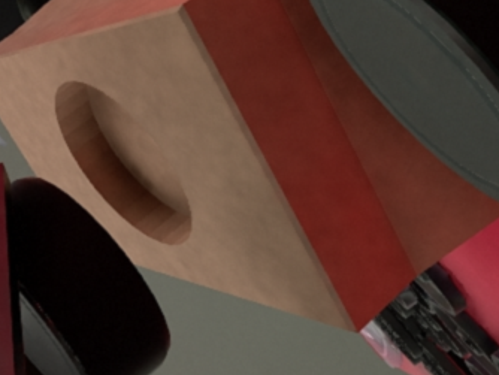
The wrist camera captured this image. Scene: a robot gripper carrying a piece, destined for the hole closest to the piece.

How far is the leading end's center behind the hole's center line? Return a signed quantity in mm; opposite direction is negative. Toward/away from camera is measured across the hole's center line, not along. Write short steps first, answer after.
Leading end at (92, 265), hole at (119, 165)
Gap along the axis ≈ 22.5 mm
Pushed straight in, it lands at (198, 179)
Its miss has a component of 52.1 px toward the viewer
Scale that way ≈ 2.36 px/mm
Offset = 52.1 / 2.36 = 22.1 mm
Answer: -22.1
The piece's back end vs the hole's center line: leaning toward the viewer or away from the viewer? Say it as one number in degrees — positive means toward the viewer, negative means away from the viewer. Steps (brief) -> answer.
Leading end at (92, 265)
10 mm back along its center line: (41, 307)
If it were straight, that would be at (41, 307)
The difference has a component of 0.1 px away from the viewer
At about 1.34 px/mm, that's 0.1 / 1.34 = 0.1 mm
Its back end leans asin(0.1 / 10) = 1° that way, so its leading end points toward the viewer
Answer: -1
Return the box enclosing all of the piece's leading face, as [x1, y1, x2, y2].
[19, 172, 174, 357]
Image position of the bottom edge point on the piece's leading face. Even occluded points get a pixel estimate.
(164, 357)
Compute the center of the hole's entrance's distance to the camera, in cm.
14.6 cm
